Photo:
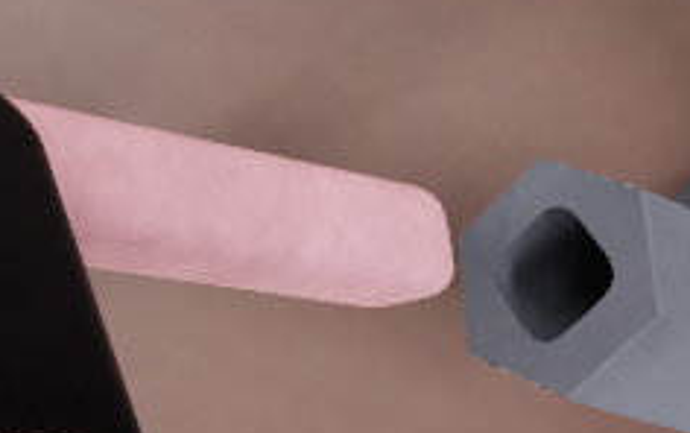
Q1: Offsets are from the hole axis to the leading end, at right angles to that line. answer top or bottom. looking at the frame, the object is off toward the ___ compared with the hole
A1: bottom

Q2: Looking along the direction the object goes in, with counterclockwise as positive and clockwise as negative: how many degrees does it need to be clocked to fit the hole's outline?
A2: 29.3°

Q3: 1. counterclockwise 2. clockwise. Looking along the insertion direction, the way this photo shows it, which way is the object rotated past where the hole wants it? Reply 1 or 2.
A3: 2

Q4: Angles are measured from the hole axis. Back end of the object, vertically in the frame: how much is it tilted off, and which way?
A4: 4.9°, down

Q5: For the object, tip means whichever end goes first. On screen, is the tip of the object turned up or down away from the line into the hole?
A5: up

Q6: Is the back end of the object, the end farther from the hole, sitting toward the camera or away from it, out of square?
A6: Toward the camera

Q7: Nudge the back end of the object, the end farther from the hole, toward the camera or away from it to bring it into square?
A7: Away from it

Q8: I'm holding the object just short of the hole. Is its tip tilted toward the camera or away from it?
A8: Away from the camera.

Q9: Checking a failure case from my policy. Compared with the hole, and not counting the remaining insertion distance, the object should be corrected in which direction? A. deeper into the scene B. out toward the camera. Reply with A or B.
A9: B
